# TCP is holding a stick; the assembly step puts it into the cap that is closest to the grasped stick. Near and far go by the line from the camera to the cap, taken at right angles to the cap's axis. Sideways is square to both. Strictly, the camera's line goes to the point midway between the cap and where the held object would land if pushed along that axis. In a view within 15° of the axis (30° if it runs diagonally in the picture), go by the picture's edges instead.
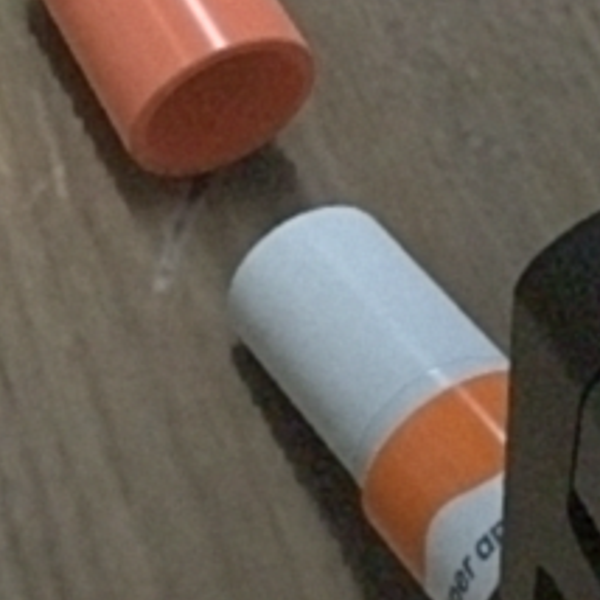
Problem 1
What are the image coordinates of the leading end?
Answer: (304, 275)

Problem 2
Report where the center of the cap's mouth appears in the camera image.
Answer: (224, 110)

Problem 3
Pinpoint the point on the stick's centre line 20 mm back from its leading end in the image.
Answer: (399, 383)

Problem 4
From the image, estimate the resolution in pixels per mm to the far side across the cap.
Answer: 4.2

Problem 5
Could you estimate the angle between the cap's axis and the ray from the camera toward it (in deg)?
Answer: 59

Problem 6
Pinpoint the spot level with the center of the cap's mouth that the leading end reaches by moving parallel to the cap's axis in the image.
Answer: (215, 130)

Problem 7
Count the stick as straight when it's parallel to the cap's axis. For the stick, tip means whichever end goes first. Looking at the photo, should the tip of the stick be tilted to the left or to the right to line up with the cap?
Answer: To the right.

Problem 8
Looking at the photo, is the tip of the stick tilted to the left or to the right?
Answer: To the left.

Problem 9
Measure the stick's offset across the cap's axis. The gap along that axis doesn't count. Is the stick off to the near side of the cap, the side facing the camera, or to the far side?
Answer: far

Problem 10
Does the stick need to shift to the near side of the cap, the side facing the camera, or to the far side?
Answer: near

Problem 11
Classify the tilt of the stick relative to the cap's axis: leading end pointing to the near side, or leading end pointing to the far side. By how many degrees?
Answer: 12 deg to the far side

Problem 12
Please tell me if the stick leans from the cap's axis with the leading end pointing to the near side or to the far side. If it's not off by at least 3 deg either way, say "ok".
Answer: Far side
